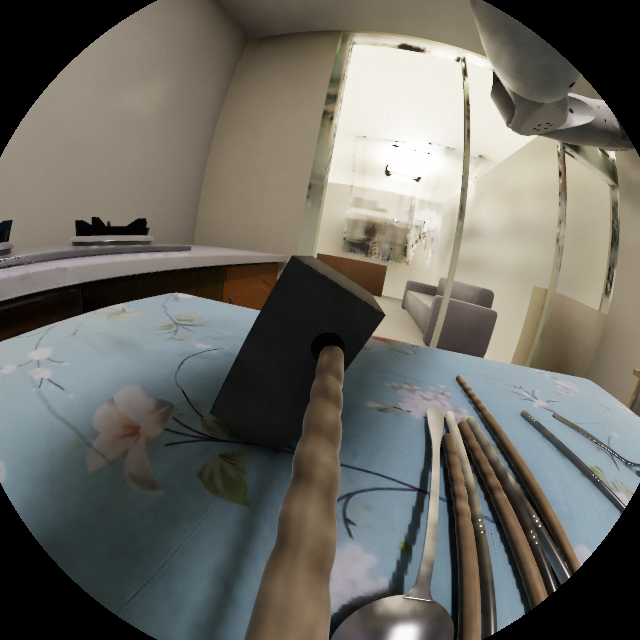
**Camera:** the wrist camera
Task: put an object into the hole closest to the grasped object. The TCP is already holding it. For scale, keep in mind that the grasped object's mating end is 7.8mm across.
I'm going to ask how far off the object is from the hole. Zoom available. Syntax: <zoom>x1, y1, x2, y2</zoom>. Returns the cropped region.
<zoom>280, 290, 390, 400</zoom>
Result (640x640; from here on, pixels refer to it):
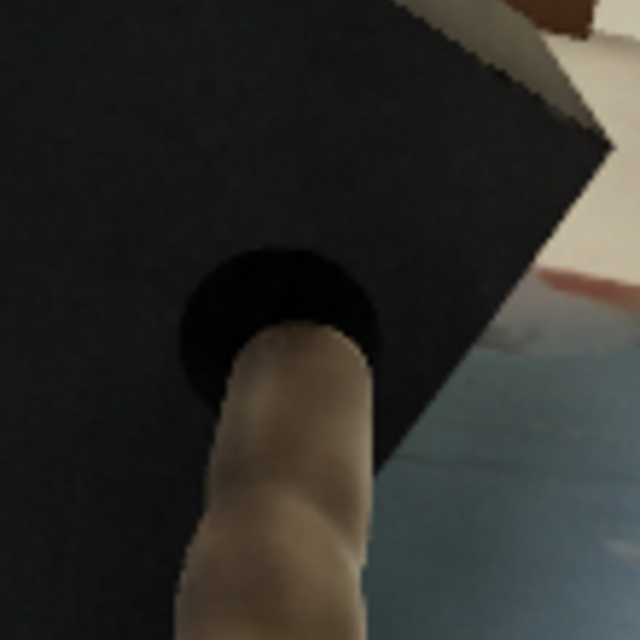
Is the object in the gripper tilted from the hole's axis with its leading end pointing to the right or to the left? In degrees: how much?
0°
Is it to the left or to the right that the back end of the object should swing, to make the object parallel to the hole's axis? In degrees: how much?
0°
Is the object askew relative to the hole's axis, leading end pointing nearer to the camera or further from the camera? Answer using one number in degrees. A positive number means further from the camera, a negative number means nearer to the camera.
0
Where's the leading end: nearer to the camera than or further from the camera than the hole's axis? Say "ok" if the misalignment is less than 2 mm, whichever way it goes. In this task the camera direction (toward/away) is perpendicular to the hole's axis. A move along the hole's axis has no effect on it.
Nearer
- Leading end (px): (301, 381)
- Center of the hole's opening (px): (279, 344)
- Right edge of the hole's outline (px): (381, 361)
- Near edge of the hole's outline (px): (296, 248)
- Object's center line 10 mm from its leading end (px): (291, 461)
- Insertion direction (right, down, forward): [0.10, -0.25, 0.96]
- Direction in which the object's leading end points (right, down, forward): [0.10, -0.26, 0.96]
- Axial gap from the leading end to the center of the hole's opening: 12 mm
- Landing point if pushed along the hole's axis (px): (312, 308)
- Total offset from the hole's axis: 3 mm
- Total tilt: 0°
